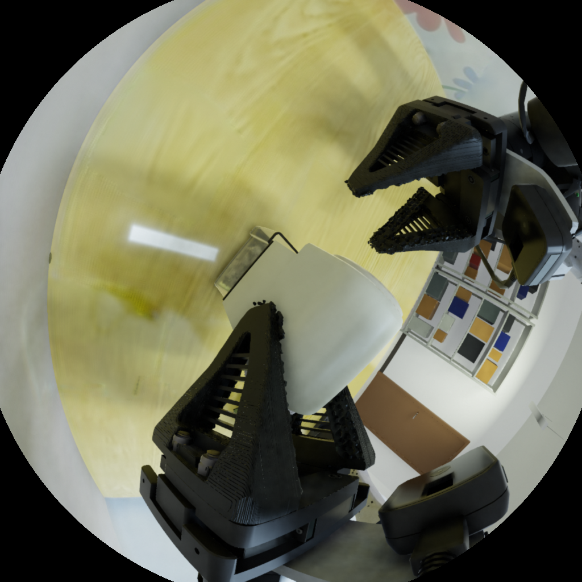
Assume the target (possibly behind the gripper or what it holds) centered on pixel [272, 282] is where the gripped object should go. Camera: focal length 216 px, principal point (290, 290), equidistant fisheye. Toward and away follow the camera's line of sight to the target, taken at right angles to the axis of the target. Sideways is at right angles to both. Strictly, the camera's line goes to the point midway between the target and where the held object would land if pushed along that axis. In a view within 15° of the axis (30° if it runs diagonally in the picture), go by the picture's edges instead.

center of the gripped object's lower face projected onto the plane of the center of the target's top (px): (266, 284)
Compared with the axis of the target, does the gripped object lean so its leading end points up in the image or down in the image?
up
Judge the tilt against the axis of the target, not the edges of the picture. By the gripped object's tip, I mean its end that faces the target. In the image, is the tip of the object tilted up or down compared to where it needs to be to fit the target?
up
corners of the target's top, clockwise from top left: (278, 229), (313, 268), (267, 325), (222, 299)
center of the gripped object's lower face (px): (272, 290)
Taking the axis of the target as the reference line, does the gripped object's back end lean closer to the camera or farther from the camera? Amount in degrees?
6° closer
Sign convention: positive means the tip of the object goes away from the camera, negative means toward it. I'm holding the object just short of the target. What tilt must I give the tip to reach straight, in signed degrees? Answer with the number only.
-6
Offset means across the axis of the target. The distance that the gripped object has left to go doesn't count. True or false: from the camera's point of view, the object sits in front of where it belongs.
True
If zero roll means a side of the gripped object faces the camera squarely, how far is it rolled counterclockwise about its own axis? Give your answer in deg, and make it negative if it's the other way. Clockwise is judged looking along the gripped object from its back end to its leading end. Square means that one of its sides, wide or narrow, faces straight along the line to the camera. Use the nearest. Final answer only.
10
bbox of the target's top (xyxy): [222, 229, 313, 325]
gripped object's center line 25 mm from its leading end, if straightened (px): (295, 308)
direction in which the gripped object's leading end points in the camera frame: [-0.45, -0.45, 0.77]
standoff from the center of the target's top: 8.8 mm
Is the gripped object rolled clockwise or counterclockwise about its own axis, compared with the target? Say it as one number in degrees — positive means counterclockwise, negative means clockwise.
1
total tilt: 8°
